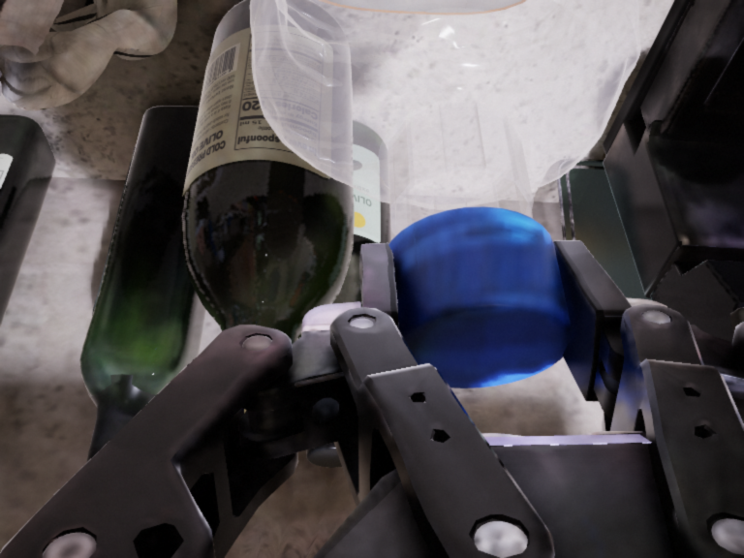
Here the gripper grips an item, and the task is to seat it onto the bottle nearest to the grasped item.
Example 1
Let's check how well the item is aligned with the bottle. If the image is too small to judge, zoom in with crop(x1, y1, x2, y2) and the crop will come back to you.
crop(320, 110, 610, 400)
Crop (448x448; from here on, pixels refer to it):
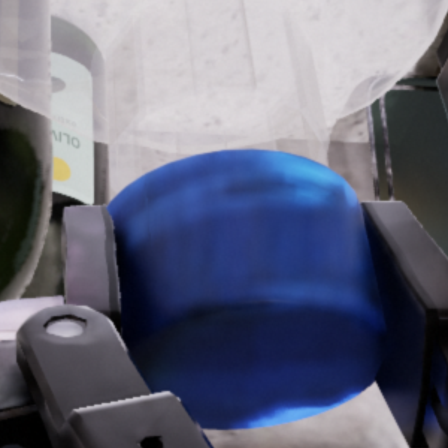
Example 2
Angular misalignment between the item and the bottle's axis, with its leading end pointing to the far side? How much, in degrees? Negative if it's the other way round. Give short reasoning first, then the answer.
Leading end at (226, 226)
20 mm back along its center line: (239, 337)
If it were straight, that would be at (239, 333)
The difference has a component of 4.1 px to the far side
At about 3.5 px/mm, that's 4.1 / 3.5 = 1.2 mm
Its rear end leans asin(1.2 / 20) = 3° that way, so its leading end points to the near side
Final answer: -3
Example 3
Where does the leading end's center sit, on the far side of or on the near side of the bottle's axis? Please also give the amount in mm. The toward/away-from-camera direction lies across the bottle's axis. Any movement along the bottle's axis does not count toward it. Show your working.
Leading end at (226, 226), bottle at (217, 164)
Gap along the axis ≈ 11.1 mm
Pushed straight on, it lands at (220, 173)
Its miss has a component of 9.7 px to the far side
Scale that way ≈ 3.92 px/mm
Offset = 9.7 / 3.92 = 2.5 mm
Final answer: Far side, 2.5 mm
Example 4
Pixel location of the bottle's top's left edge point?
(107, 178)
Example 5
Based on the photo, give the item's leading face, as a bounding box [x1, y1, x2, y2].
[95, 144, 359, 294]
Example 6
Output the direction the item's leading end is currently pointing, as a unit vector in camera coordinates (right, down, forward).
[-0.03, -0.84, 0.54]
